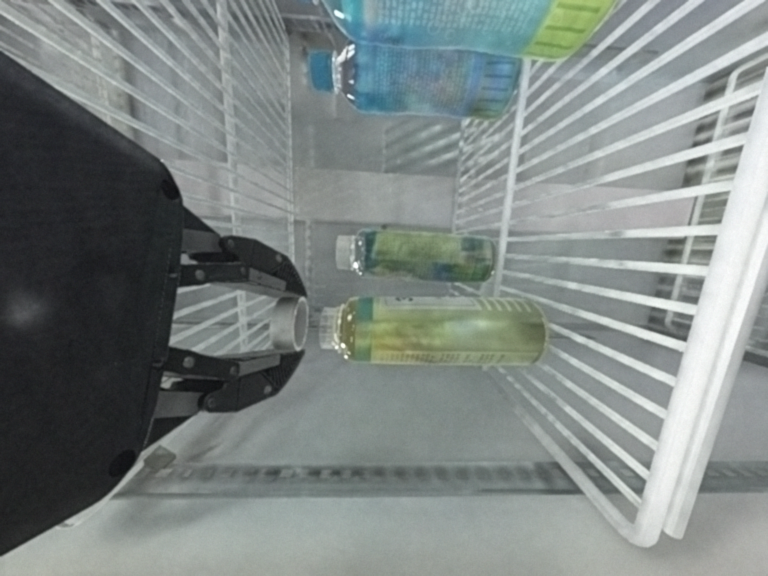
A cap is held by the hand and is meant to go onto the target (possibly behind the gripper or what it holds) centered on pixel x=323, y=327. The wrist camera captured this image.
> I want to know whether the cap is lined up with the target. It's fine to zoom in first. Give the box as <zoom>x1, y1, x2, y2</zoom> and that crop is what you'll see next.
<zoom>260, 260, 370, 370</zoom>
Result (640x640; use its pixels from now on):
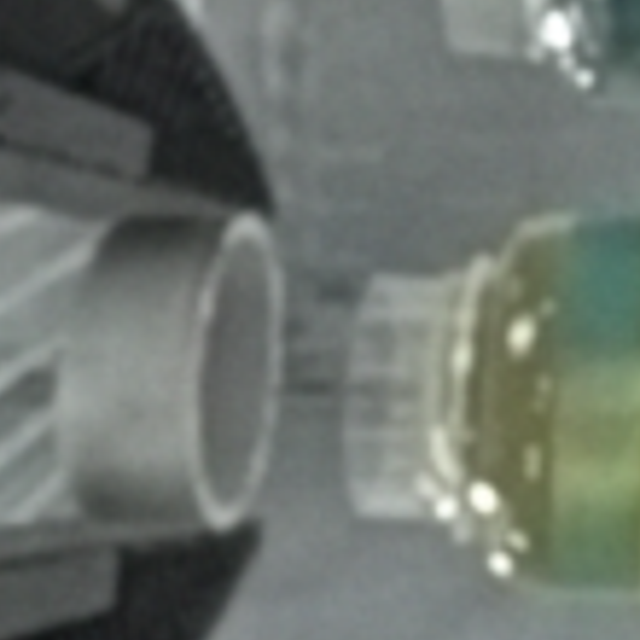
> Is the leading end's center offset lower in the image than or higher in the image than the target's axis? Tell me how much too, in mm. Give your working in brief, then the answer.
Leading end at [241, 369], target at [370, 392]
Gap along the axis ≈ 12.7 mm
Pushed straight on, it lands at [340, 372]
Its miss has a component of 19.1 px up in the image
Scale that way ≈ 7.45 px/mm
Offset = 19.1 / 7.45 = 2.6 mm
Answer: 2.6 mm higher
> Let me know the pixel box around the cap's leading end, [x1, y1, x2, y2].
[192, 214, 279, 528]
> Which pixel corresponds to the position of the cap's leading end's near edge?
[194, 366]
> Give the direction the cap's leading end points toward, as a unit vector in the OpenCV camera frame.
[1.00, 0.04, 0.08]
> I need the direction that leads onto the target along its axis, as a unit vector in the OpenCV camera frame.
[1.00, 0.04, 0.05]
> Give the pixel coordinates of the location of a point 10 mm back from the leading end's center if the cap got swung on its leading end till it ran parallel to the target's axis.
[161, 366]
